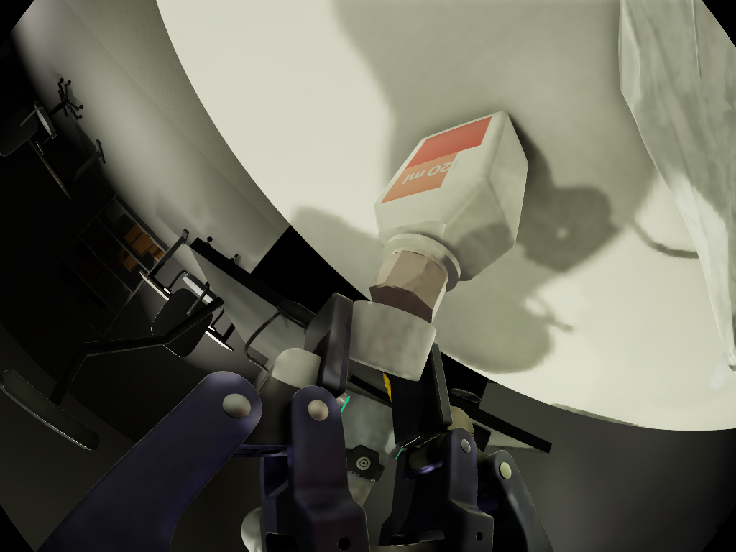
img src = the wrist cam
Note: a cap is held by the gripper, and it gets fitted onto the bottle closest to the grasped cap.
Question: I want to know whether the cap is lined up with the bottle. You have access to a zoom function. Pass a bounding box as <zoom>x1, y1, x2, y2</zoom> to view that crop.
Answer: <zoom>330, 250, 490, 410</zoom>
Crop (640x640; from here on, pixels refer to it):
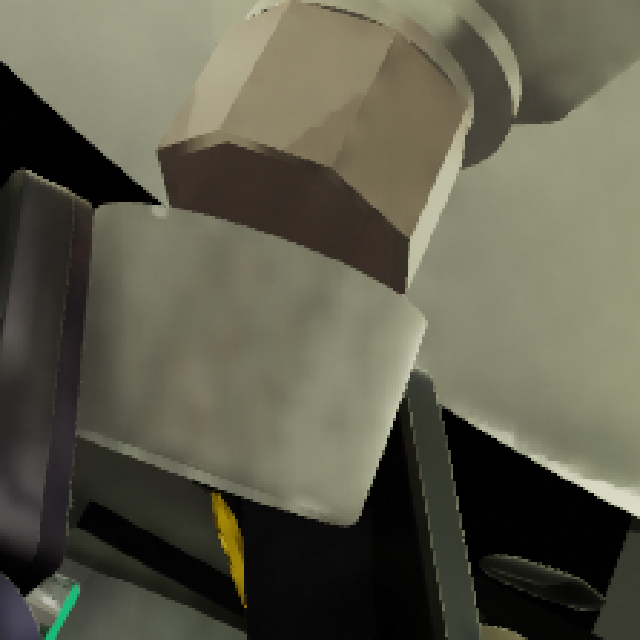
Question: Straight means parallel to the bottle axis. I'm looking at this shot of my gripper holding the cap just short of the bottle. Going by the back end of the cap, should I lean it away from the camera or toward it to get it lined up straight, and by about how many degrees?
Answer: Toward the camera, 12°
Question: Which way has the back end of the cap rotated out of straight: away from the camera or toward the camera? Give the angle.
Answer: Away from the camera, 12°
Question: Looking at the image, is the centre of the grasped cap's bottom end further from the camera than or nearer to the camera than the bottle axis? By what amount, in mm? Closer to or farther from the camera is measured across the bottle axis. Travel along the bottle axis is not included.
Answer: Further, 3 mm
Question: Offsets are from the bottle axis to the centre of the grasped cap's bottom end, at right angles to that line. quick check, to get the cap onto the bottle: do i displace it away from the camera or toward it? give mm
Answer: toward the camera, 3 mm
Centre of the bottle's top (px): [282, 224]
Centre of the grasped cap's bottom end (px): [258, 274]
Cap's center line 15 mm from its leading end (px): [199, 439]
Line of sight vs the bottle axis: 63 deg
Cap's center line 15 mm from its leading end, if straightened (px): [180, 424]
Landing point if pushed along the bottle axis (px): [276, 238]
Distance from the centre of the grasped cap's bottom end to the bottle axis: 3 mm
